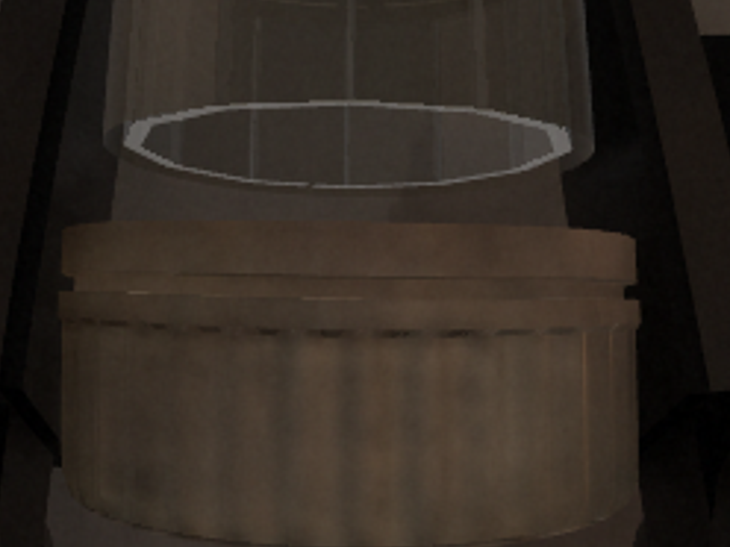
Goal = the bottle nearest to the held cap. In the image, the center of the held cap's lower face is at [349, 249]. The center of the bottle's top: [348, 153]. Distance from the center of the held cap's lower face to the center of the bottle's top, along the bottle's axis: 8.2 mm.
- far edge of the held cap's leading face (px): [349, 266]
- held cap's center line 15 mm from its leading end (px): [350, 451]
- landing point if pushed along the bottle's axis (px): [349, 140]

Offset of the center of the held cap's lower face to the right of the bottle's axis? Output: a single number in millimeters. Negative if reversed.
0

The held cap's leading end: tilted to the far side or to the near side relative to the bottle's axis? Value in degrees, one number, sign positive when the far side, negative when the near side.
-1.3

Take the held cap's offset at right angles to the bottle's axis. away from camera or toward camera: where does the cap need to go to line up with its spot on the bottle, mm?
away from camera, 5 mm

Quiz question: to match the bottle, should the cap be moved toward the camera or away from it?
Away from it
